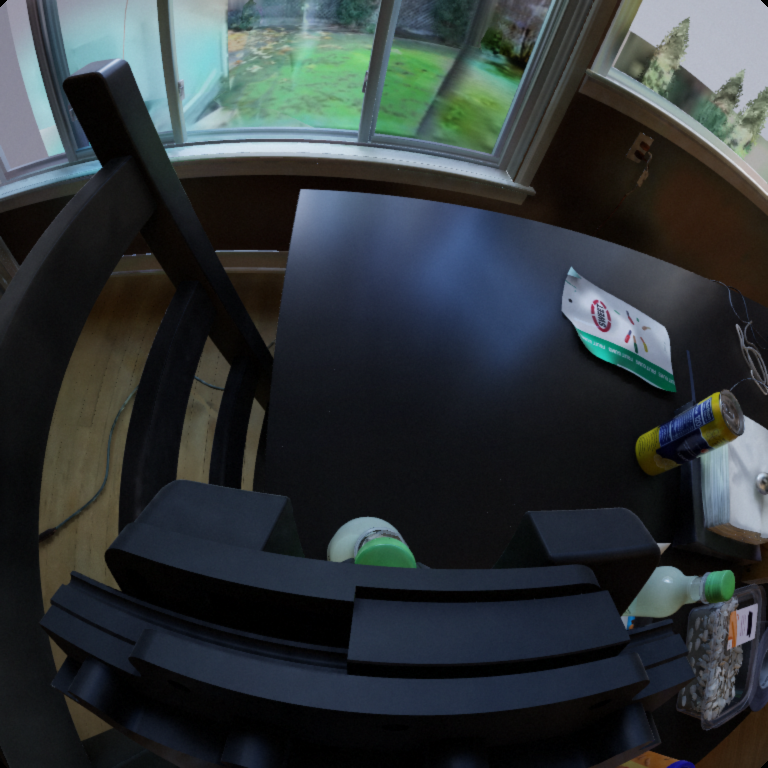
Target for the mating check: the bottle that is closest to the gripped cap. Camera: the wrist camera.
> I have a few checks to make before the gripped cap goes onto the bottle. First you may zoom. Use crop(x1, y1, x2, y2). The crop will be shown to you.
crop(330, 510, 470, 650)
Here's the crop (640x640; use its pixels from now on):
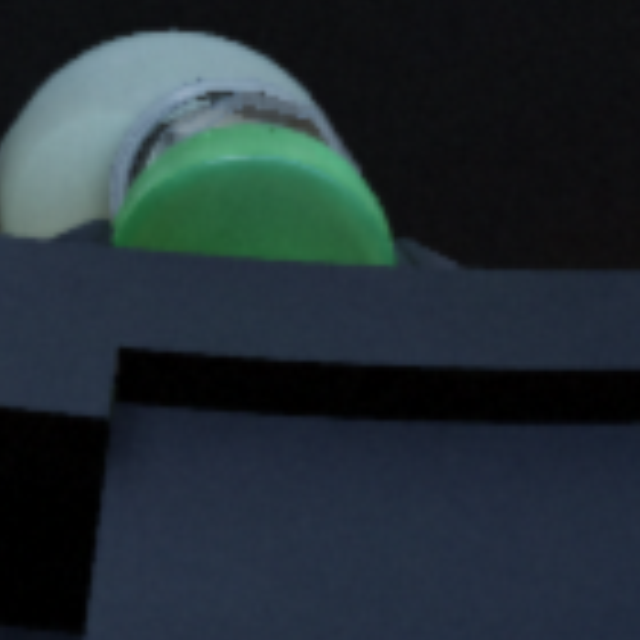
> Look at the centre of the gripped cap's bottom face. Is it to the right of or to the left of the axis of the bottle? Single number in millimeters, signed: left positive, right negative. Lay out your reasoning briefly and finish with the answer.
Leading end at (249, 255), bottle at (261, 190)
Gap along the axis ≈ 8.5 mm
Pushed straight on, it lands at (235, 253)
Its miss has a component of 26.5 px left
Scale that way ≈ 10.09 px/mm
Offset = 26.5 / 10.09 = 2.6 mm
So: 2.6
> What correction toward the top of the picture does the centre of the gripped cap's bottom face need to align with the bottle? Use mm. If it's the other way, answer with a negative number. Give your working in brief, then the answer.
Leading end at (249, 255), bottle at (261, 190)
Gap along the axis ≈ 8.5 mm
Pushed straight on, it lands at (235, 253)
Its miss has a component of 63.0 px toward the bottom of the picture
Scale that way ≈ 9.86 px/mm
Offset = 63.0 / 9.86 = 6.4 mm
So: 6.4
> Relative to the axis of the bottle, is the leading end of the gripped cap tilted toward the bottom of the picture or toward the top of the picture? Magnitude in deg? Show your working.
Leading end at (249, 255)
10 mm back along its center line: (250, 277)
If it were straight, that would be at (268, 257)
The difference has a component of 19.9 px toward the bottom of the picture
At about 11.03 px/mm, that's 19.9 / 11.03 = 1.8 mm
Its back end leans asin(1.8 / 10) = 10° that way, so its leading end points toward the top of the picture
So: 10 degrees up
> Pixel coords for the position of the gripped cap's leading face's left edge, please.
(111, 250)
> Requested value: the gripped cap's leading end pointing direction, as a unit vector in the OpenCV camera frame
[-0.01, 0.29, 0.96]
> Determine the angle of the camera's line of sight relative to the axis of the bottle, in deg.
10
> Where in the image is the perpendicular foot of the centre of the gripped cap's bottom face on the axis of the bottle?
(277, 189)
